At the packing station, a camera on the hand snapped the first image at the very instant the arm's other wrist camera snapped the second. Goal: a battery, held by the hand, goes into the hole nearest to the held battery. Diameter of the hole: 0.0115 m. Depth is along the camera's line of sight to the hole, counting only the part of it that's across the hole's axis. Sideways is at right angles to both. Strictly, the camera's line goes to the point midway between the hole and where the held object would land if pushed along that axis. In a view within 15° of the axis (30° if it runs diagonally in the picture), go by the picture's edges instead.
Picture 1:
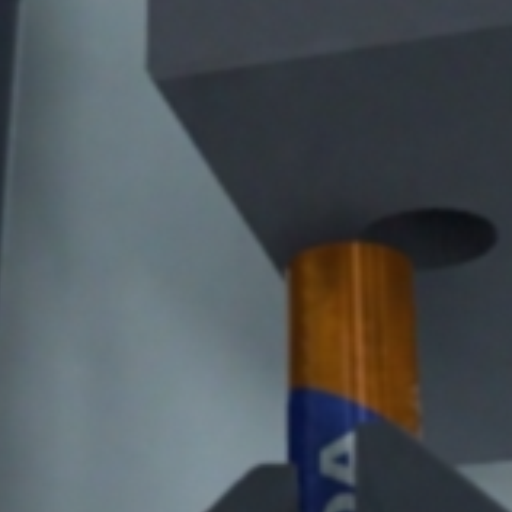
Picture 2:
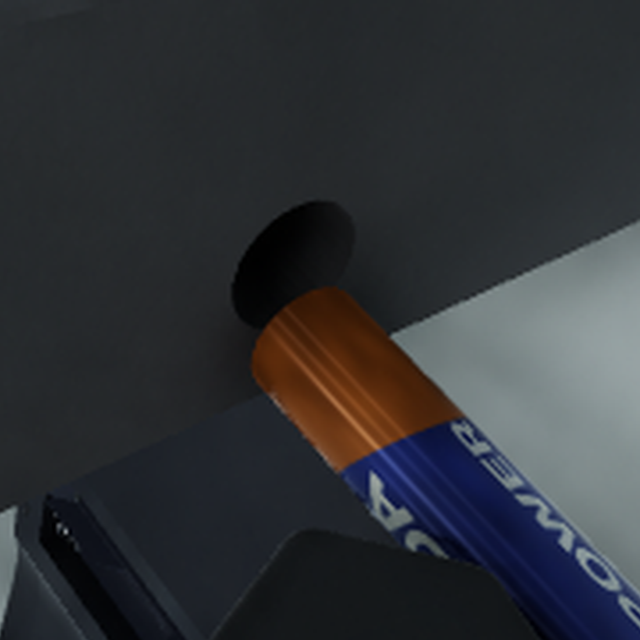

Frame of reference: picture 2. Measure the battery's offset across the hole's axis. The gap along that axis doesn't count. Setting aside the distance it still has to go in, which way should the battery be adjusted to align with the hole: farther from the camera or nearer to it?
Nearer
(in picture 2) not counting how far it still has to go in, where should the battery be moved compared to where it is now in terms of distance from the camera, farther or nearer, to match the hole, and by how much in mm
nearer, 6 mm
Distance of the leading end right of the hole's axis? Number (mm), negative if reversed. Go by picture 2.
-3
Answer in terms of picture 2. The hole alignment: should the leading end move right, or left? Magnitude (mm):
3 mm right
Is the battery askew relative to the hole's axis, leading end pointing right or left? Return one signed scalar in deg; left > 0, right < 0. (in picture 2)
-1
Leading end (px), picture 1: [348, 254]
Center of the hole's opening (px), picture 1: [426, 240]
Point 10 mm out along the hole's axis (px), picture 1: [435, 358]
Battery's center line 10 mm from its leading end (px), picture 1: [352, 370]
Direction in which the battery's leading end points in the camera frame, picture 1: [-0.02, -0.89, 0.45]
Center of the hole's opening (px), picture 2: [295, 267]
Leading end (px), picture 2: [293, 328]
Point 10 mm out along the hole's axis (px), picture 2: [375, 349]
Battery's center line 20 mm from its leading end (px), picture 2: [448, 496]
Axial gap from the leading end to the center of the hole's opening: 0 mm
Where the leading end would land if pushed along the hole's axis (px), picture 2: [293, 328]
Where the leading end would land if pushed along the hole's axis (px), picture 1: [348, 253]
